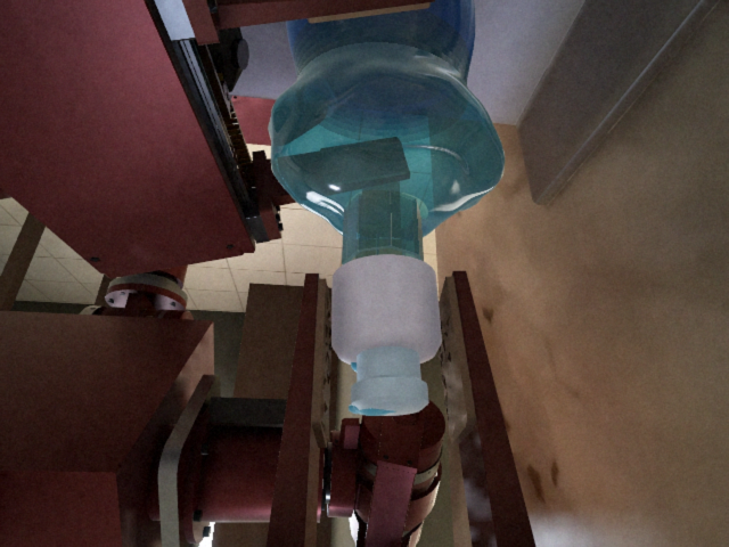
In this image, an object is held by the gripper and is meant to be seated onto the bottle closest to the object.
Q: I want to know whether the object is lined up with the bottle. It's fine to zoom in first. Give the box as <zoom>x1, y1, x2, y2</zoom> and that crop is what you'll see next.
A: <zoom>270, 130, 530, 390</zoom>
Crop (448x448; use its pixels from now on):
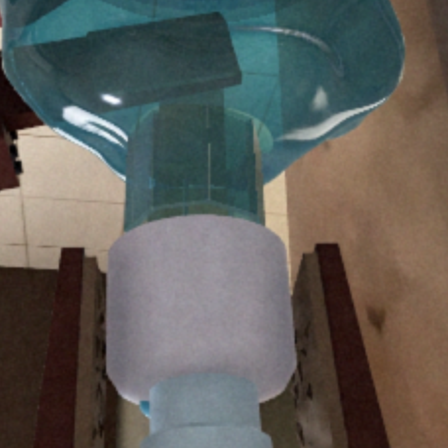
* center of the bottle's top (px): (195, 236)
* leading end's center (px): (196, 259)
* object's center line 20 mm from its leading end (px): (201, 370)
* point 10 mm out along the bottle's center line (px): (196, 287)

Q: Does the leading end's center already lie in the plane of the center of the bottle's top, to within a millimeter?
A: no
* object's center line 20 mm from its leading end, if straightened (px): (197, 370)
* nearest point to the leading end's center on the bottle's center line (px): (196, 263)
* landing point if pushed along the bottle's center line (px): (196, 232)
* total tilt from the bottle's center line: 1°
